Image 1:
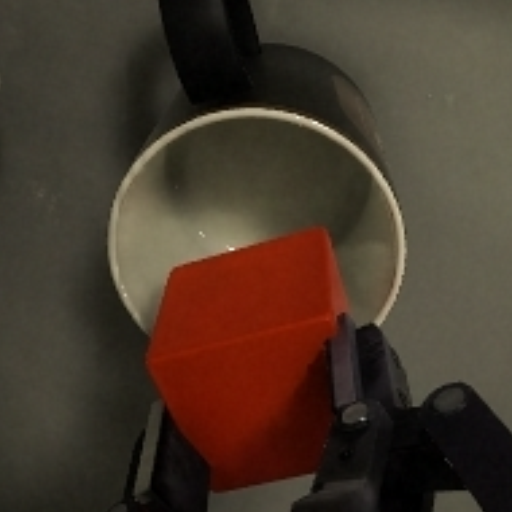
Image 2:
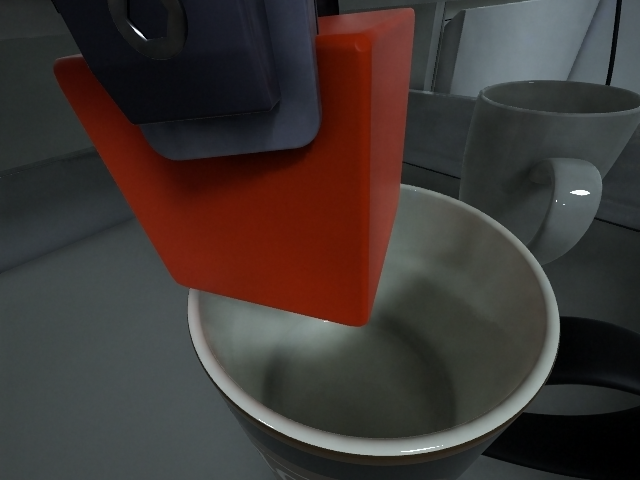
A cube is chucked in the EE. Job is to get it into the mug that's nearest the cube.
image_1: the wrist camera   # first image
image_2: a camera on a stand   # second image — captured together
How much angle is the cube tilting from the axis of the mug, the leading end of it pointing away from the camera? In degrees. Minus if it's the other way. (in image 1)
-1.5
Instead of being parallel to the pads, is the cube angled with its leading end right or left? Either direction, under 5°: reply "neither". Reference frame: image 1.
neither
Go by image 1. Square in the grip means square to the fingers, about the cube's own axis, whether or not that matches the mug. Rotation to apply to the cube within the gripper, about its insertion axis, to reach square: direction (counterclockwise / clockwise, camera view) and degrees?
counterclockwise, 13.7°
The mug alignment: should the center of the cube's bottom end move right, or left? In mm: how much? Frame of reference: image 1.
6.8 mm left
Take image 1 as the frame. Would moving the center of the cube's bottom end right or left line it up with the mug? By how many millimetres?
6.8 mm left
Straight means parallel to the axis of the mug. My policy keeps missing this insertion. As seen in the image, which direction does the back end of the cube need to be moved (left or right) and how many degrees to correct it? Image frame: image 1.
Left, 1.8 degrees
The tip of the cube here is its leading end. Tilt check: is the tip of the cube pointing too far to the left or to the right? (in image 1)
left
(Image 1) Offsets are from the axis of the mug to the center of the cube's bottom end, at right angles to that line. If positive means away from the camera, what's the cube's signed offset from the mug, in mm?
+16.3 mm
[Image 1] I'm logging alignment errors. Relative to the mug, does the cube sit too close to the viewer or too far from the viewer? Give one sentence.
It sits too far from the viewer.
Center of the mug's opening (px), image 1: [254, 262]
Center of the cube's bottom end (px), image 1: [270, 314]
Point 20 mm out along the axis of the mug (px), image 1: [249, 294]
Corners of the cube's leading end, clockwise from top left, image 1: [169, 266], [325, 223], [363, 358], [224, 391]
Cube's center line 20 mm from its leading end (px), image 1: [269, 350]
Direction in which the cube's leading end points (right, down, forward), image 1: [0.04, -0.62, 0.79]
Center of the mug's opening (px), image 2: [359, 256]
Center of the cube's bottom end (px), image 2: [299, 240]
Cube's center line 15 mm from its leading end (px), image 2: [291, 195]
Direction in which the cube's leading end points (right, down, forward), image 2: [0.10, 0.77, 0.63]
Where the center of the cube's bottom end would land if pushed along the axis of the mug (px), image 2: [299, 245]
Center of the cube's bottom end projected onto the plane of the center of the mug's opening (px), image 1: [270, 311]
